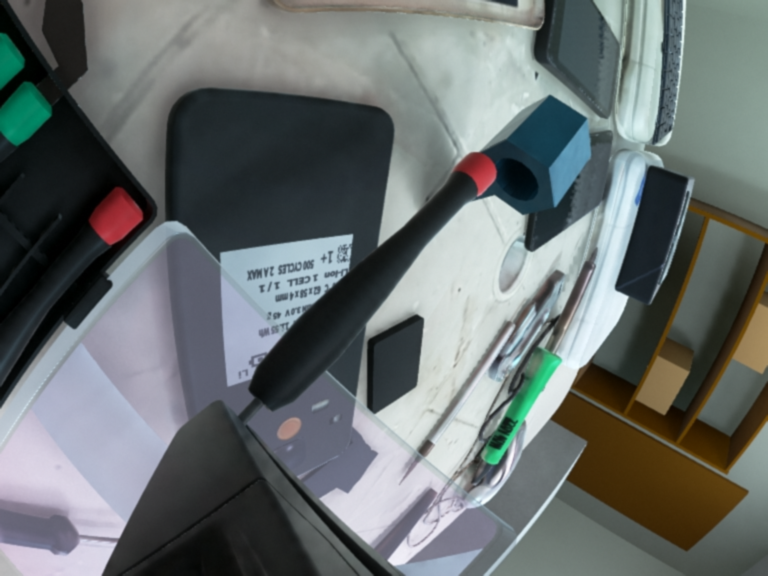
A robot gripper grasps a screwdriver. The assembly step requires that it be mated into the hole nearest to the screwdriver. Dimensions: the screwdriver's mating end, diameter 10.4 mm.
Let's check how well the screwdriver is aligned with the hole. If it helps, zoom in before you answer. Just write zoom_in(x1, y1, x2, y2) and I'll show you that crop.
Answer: zoom_in(380, 40, 610, 270)
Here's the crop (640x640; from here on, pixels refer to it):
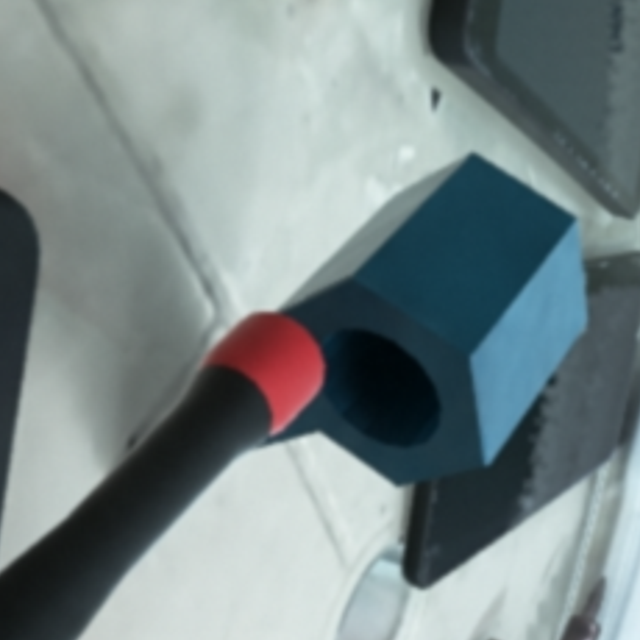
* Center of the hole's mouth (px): (377, 389)
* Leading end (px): (280, 354)
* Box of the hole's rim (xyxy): [316, 329, 441, 447]
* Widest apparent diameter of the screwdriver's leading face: 106 px
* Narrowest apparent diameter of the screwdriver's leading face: 79 px
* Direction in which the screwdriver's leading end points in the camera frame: [0.59, -0.65, 0.47]
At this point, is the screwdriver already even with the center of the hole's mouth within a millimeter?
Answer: No
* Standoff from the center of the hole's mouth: 9.4 mm
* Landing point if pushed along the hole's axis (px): (327, 305)
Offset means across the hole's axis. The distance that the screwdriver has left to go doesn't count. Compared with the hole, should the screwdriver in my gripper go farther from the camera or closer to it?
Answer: It should go farther from the camera.
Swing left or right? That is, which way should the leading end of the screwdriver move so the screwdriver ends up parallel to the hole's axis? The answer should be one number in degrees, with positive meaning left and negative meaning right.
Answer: -0.7
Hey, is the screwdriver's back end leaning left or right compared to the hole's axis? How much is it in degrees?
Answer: Right, 0.7°
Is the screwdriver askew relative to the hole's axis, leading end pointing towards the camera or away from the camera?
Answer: Away
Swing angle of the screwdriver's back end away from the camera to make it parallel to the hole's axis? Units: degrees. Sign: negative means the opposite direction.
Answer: 11.5
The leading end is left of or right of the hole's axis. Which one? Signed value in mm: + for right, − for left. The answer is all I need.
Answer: -9.9
